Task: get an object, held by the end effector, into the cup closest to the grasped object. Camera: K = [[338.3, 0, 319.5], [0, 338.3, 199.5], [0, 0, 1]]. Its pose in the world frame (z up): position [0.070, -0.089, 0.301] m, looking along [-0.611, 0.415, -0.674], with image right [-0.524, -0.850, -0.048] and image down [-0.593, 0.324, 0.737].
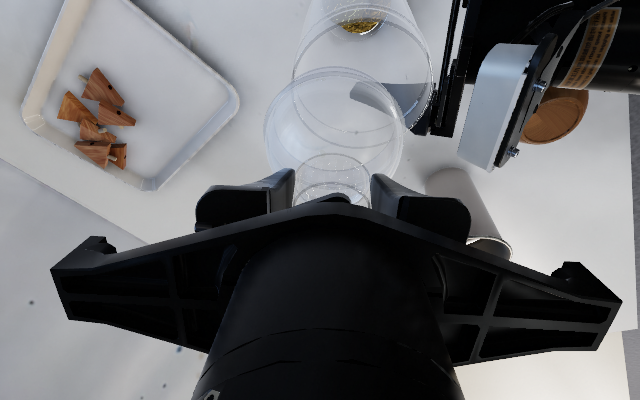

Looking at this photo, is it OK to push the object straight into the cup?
No. Shift the object 17 mm right and 20 mm to the near side. Then slide it straight in.

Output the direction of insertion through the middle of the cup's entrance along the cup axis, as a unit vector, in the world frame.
[0.00, 0.00, -1.00]

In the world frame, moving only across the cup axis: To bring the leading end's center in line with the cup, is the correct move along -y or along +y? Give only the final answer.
-y

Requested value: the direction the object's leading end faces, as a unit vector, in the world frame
[-0.02, 0.01, -1.00]

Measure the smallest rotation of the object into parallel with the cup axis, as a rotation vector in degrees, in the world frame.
[-1, -1, 0]
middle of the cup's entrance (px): (360, 93)
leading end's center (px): (334, 125)
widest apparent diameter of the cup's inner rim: 138 px
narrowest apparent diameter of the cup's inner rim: 123 px
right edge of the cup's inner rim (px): (430, 91)
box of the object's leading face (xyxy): [273, 65, 396, 171]
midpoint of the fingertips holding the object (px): (331, 191)
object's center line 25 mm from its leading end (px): (333, 149)
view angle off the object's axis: 34 degrees
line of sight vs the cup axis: 30 degrees
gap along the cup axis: 2 mm
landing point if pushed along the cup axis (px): (334, 123)
